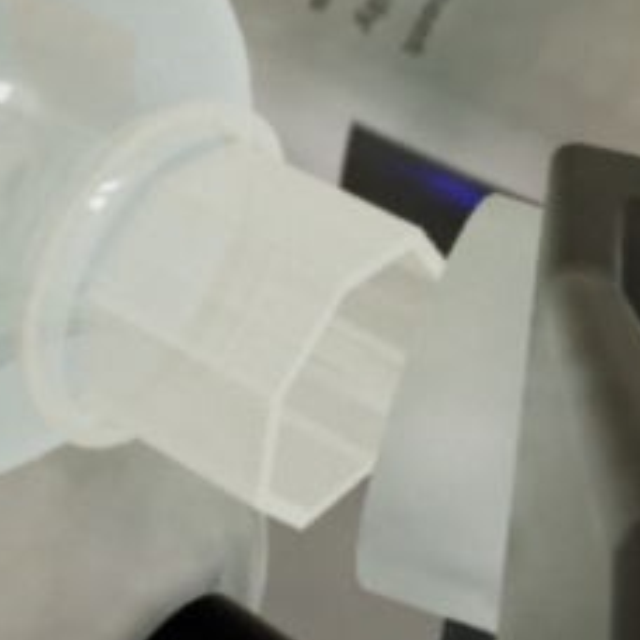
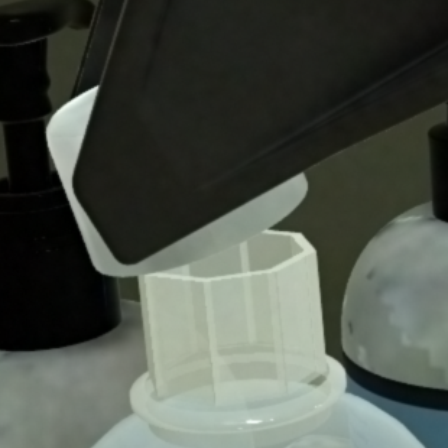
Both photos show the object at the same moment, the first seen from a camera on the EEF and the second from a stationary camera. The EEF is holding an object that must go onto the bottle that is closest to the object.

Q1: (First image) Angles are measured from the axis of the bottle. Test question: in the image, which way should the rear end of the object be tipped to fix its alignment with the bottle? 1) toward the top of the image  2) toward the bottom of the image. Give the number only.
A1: 2

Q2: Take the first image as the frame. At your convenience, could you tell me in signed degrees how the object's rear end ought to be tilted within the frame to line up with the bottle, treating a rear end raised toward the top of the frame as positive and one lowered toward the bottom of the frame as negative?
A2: -9°

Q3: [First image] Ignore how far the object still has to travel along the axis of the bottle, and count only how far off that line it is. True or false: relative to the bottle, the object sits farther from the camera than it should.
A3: True

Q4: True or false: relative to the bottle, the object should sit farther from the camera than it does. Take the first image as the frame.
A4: False

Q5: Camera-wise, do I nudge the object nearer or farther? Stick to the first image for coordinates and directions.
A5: nearer

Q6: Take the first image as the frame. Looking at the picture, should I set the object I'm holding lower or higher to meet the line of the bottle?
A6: lower

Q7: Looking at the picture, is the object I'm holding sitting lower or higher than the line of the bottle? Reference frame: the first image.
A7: higher

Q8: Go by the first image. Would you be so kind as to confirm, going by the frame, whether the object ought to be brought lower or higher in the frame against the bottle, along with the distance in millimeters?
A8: Lower, 1.9 mm

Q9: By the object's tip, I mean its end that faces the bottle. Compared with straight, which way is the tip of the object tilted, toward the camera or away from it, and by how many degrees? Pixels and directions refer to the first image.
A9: Toward the camera, 12°

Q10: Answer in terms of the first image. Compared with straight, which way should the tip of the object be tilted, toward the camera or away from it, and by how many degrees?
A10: Away from the camera, 12°
